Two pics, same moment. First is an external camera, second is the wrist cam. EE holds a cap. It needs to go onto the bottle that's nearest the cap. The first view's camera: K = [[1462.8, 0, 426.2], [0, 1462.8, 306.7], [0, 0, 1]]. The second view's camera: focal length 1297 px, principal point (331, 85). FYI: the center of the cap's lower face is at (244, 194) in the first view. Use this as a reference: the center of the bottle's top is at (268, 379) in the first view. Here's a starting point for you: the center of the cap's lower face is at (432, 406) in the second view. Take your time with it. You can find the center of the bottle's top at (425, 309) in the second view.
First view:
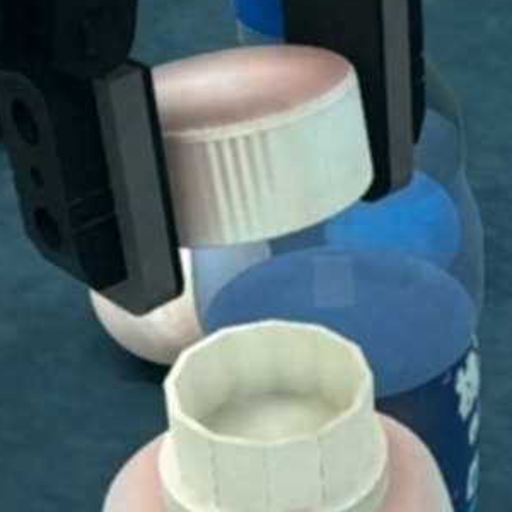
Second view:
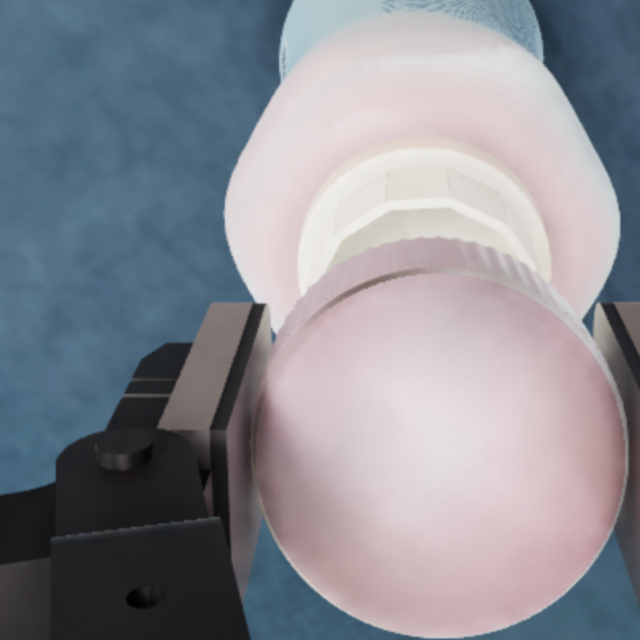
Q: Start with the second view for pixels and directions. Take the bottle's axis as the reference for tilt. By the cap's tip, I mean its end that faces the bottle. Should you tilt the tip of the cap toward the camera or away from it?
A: toward

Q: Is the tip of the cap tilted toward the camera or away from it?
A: away

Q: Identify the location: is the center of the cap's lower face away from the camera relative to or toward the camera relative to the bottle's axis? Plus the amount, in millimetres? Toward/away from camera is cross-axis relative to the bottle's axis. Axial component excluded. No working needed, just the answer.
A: Toward, 3 mm

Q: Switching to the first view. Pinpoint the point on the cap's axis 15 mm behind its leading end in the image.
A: (225, 102)

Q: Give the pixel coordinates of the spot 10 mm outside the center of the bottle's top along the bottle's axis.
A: (265, 330)

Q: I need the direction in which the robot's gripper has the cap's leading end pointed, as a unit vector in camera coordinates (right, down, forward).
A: [0.13, 0.89, 0.44]

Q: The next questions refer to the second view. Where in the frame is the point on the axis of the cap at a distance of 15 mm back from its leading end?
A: (436, 448)

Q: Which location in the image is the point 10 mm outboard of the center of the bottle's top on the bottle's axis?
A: (426, 340)

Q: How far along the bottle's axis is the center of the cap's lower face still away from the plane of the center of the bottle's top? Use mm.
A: 34 mm

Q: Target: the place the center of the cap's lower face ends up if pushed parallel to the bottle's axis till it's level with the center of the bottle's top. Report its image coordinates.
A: (427, 290)

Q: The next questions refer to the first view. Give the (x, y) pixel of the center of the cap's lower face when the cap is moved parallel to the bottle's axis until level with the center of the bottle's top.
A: (258, 371)
